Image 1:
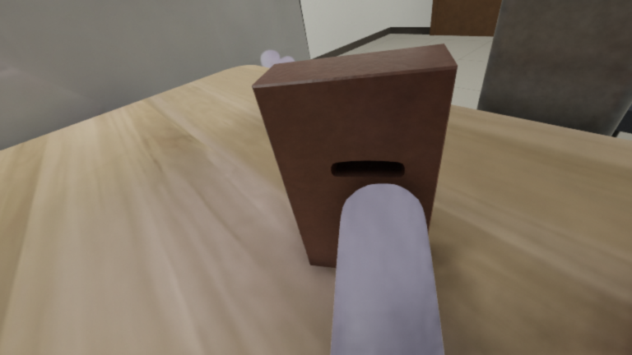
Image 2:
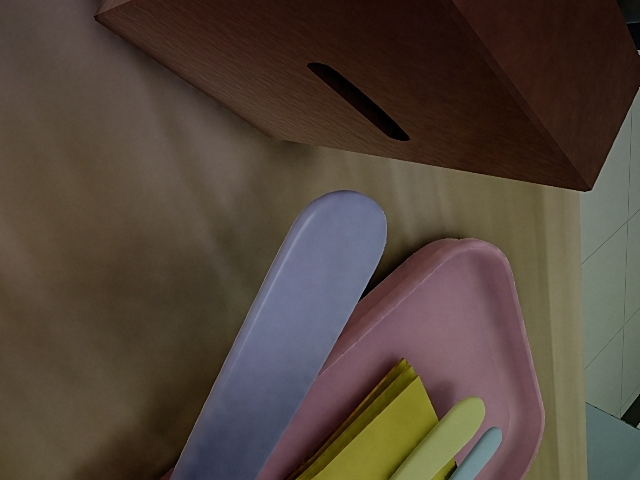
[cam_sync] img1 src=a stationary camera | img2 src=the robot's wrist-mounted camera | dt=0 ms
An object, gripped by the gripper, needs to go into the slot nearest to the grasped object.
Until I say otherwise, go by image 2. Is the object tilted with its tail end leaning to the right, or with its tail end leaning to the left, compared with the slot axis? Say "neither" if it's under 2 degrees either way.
left

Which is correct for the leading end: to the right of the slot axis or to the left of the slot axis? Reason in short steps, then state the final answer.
Leading end at [368, 197], slot at [364, 105]
Gap along the axis ≈ 13.4 mm
Pushed straight in, it lands at [404, 124]
Its miss has a component of 44.4 px to the right
Scale that way ≈ 6.08 px/mm
Offset = 44.4 / 6.08 = 7.3 mm
So: right

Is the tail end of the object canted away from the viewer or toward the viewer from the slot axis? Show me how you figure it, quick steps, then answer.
If it were straight, the object would be seen about 80° from end-on
It's seen about 84° from end-on
Its tail end leans 84 - 80 = 4° away from the viewer, so its leading end points toward the viewer
So: away
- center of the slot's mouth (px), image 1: [366, 168]
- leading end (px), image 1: [383, 185]
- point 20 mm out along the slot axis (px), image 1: [361, 215]
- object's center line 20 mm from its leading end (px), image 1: [381, 253]
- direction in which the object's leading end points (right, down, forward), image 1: [0.19, -0.71, 0.68]
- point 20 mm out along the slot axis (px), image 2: [310, 213]
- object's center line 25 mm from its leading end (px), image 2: [293, 330]
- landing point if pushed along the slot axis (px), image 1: [383, 156]

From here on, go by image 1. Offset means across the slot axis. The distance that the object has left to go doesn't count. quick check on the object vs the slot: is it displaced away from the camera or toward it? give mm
toward the camera, 5.3 mm

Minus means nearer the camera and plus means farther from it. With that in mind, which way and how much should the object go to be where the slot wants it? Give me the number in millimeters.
+5.3 mm
